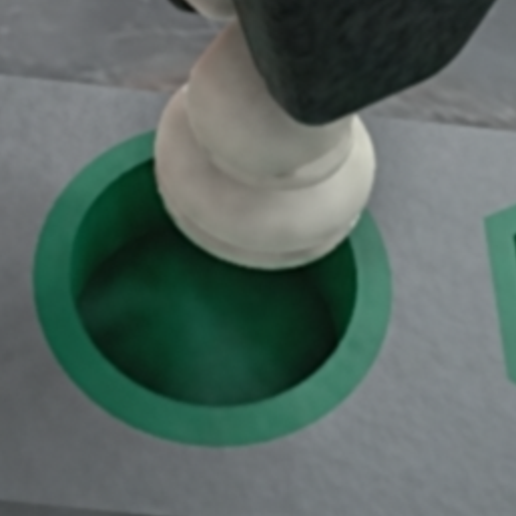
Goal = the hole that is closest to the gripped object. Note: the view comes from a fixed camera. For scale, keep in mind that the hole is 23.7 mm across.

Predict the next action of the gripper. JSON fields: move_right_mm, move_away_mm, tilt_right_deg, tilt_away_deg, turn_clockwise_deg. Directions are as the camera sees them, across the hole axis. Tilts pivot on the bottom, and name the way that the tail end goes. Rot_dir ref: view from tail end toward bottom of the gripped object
{"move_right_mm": -2.5, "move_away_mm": -5.9, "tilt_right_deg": -3, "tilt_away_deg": -3, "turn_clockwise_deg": 0}
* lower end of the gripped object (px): (257,184)
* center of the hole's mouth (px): (215,263)
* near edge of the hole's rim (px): (190,404)
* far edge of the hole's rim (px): (234,150)
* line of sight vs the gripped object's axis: 43°
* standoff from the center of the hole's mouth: 3.1 mm
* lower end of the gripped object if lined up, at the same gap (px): (218,238)
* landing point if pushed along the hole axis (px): (253,208)
